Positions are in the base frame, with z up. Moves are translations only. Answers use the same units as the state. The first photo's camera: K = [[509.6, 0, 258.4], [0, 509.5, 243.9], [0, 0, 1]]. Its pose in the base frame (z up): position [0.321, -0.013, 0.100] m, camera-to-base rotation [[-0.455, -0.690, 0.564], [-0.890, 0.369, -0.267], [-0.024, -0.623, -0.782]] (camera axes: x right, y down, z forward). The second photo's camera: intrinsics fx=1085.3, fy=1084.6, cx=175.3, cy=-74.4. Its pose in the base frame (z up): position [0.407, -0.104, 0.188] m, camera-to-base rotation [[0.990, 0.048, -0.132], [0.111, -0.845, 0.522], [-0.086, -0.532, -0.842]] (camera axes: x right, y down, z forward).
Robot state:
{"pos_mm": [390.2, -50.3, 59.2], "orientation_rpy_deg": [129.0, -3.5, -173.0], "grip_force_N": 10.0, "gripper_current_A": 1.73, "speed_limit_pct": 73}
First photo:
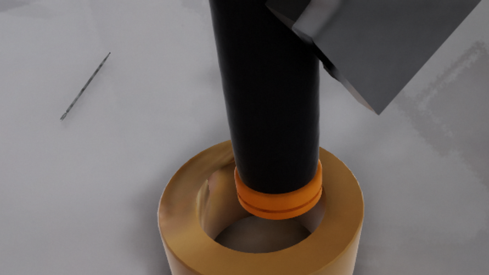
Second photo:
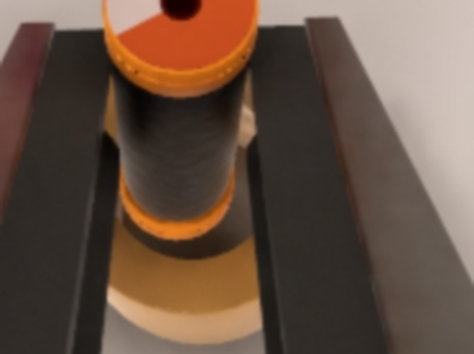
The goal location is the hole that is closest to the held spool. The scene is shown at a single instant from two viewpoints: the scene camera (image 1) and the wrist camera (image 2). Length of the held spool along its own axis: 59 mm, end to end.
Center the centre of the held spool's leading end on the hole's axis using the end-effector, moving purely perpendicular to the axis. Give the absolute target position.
[391.8, -46.8, 59.2]
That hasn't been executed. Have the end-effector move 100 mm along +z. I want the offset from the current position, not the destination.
[0.0, 0.0, 100.0]
